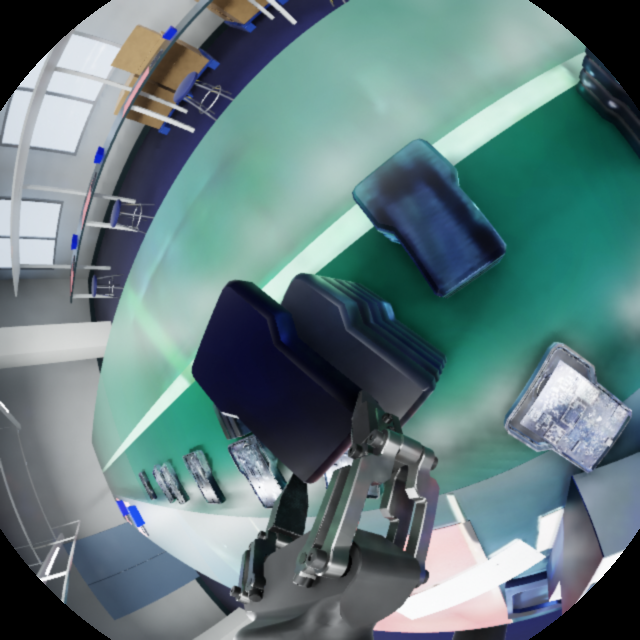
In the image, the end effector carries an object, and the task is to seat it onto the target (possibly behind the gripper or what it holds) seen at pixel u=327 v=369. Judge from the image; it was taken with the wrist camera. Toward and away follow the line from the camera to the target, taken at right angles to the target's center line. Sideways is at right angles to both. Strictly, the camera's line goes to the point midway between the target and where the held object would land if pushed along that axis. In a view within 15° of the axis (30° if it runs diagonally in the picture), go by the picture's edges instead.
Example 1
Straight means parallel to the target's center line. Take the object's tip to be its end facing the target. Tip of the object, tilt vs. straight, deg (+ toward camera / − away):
-5.4°

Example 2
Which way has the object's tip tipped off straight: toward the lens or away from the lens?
Away from the lens, by 5.4°.

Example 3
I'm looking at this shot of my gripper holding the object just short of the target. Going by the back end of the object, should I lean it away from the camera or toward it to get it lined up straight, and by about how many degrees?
Away from the camera, 5.4°

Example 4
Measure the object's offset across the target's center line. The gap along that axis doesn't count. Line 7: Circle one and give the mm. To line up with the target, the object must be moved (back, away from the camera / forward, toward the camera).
Forward, toward the camera, 30.1 mm

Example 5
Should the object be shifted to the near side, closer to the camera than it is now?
Yes
